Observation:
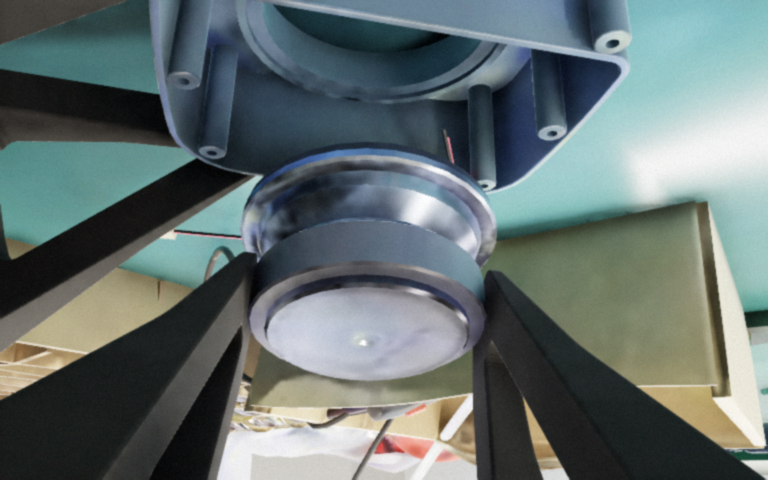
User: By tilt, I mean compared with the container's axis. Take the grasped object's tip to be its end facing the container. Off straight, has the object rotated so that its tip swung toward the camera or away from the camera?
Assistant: Away from the camera
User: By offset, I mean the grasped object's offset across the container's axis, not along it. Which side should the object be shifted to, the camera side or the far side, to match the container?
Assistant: The camera side, 18.1 mm.
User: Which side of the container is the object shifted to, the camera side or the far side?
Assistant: The far side, 18.1 mm.
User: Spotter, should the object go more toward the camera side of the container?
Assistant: Yes
